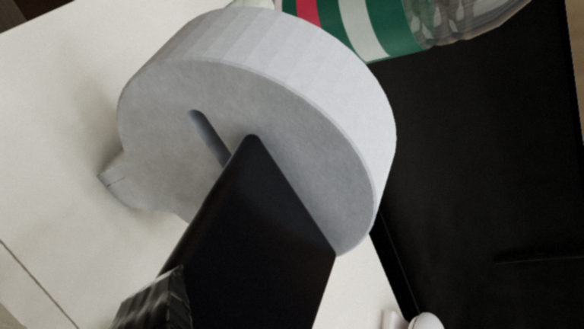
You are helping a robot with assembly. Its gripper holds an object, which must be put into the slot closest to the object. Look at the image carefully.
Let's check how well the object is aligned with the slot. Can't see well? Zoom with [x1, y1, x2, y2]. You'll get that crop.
[150, 10, 460, 320]
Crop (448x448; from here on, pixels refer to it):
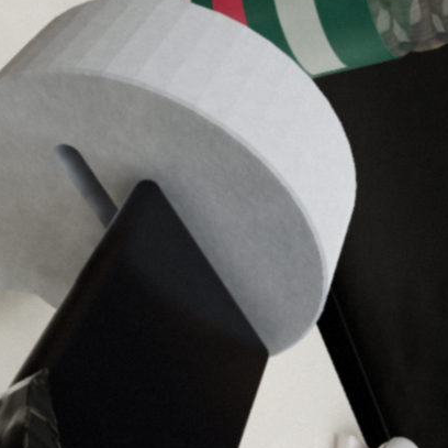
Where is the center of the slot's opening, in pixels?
(129, 244)
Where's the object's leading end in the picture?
(210, 271)
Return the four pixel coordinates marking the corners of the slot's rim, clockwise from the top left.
(47, 147), (72, 141), (197, 325), (174, 326)
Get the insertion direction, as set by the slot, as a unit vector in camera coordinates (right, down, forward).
[0.34, -0.68, 0.65]
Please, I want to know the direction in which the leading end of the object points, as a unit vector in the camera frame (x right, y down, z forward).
[0.33, -0.68, 0.65]
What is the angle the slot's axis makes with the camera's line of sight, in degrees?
54
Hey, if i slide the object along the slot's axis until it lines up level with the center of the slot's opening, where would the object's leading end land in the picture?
(213, 266)
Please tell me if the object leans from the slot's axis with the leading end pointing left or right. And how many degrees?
0°
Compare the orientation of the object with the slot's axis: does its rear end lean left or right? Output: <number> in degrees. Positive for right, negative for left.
0
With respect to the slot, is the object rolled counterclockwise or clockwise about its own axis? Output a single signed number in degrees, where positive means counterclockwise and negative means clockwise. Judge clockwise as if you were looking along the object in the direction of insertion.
2
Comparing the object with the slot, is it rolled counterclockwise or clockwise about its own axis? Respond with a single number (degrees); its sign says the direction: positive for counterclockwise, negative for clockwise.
2
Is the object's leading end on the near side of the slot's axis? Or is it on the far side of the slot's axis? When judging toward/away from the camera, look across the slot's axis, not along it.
Near side
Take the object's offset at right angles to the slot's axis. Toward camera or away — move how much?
9.9 mm away from the camera.
